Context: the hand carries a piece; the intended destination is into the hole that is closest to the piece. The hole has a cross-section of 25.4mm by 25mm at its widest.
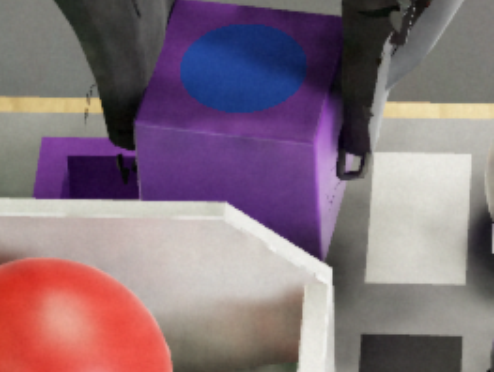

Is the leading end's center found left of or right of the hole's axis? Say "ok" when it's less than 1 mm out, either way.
right

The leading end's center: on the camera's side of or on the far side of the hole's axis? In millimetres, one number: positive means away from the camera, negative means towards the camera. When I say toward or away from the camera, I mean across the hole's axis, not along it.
-2.8

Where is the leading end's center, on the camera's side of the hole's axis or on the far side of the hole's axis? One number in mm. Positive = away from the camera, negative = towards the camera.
-2.8

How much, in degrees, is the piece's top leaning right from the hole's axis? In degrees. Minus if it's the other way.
-1

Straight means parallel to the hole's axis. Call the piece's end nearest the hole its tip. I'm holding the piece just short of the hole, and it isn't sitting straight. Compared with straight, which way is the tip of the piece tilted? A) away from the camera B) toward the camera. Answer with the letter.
A

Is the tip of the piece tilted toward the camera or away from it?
away

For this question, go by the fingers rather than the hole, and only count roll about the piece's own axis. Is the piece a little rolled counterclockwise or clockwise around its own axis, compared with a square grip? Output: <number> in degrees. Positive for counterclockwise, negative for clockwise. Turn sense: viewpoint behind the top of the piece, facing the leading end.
0

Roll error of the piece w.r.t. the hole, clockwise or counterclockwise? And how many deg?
clockwise, 7°

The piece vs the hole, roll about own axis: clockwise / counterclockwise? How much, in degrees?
clockwise, 7°

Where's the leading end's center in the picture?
(251, 196)

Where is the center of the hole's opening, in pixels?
(157, 222)

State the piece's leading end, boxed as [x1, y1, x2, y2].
[143, 122, 358, 273]

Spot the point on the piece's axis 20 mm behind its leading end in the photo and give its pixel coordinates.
(244, 79)

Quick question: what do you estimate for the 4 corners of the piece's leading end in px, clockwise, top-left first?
(183, 122), (358, 143), (322, 273), (143, 250)

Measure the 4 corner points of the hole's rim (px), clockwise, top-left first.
(67, 153), (269, 159), (252, 294), (43, 288)

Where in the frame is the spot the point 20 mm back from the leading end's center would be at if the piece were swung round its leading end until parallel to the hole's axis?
(246, 70)
